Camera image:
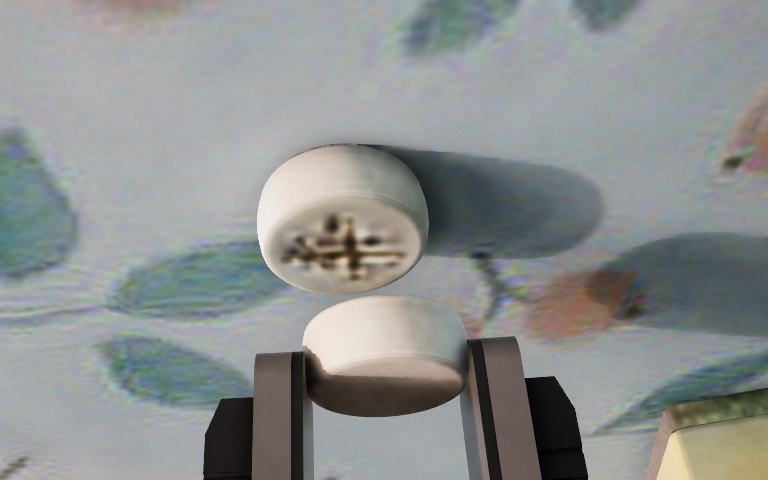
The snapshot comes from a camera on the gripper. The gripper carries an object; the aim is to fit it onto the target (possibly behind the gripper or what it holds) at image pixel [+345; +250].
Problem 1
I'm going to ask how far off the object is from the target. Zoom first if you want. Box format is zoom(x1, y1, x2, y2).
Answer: zoom(170, 70, 580, 480)
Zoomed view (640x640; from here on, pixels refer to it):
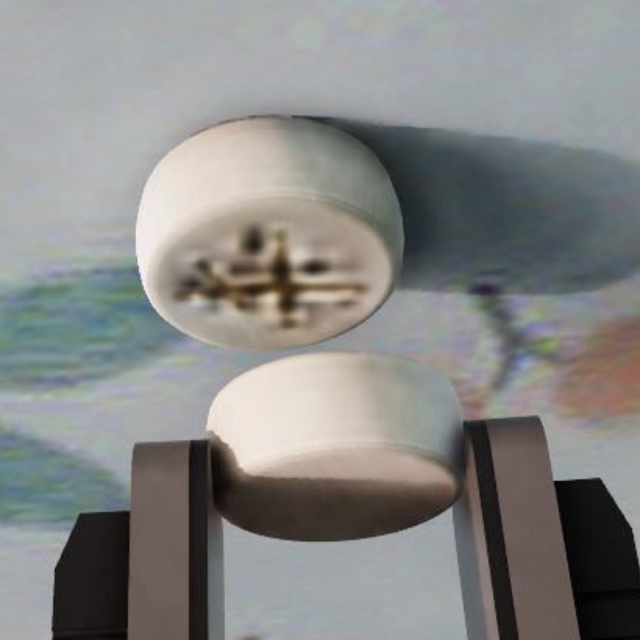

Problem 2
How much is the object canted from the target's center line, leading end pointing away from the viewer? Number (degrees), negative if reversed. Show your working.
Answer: If it were straight, the object would be seen about 58° from end-on
It's seen about 65° from end-on
Its tail end leans 65 - 58 = 7° away from the viewer, so its leading end points toward the viewer
Final answer: -7

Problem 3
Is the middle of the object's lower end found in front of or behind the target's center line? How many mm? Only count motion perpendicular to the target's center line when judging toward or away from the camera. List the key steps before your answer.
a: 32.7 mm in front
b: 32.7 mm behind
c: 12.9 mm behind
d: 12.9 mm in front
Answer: Leading end at (332, 402), target at (273, 281)
Gap along the axis ≈ 5.3 mm
Pushed straight on, it lands at (328, 356)
Its miss has a component of 79.3 px away from the viewer
Scale that way ≈ 6.16 px/mm
Offset = 79.3 / 6.16 = 12.9 mm
Final answer: c

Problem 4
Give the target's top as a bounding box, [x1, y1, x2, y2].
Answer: [142, 197, 403, 356]

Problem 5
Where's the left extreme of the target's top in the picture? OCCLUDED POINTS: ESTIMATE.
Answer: (142, 293)

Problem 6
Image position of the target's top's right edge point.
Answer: (404, 270)

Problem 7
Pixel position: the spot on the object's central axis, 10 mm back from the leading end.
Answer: (340, 500)

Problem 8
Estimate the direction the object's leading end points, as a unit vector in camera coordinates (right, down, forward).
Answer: [-0.07, -0.86, 0.51]

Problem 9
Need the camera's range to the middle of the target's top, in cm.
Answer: 12.9 cm

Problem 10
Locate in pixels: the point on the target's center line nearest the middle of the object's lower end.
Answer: (276, 329)
